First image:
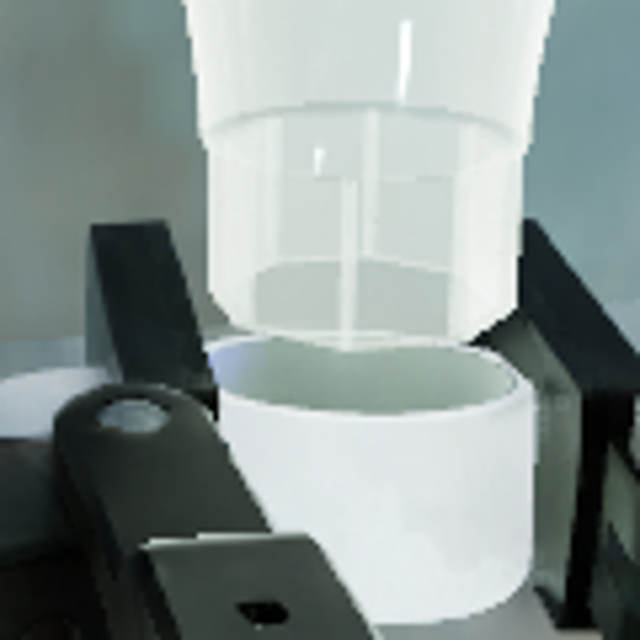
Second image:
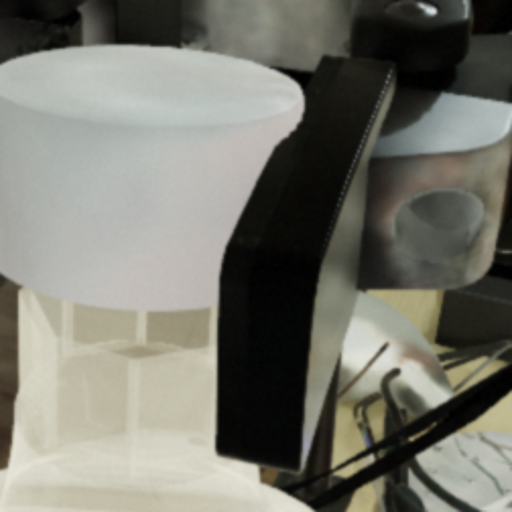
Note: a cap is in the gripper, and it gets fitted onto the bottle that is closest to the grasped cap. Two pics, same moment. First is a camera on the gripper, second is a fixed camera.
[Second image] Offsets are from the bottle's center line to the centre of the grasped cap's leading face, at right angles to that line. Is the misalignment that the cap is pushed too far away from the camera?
No

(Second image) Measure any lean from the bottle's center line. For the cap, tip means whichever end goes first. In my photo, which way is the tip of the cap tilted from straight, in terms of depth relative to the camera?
Toward the camera

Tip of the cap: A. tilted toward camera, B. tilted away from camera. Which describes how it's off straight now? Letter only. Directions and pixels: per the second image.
A

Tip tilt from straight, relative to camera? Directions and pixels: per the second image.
6.7° toward the camera.
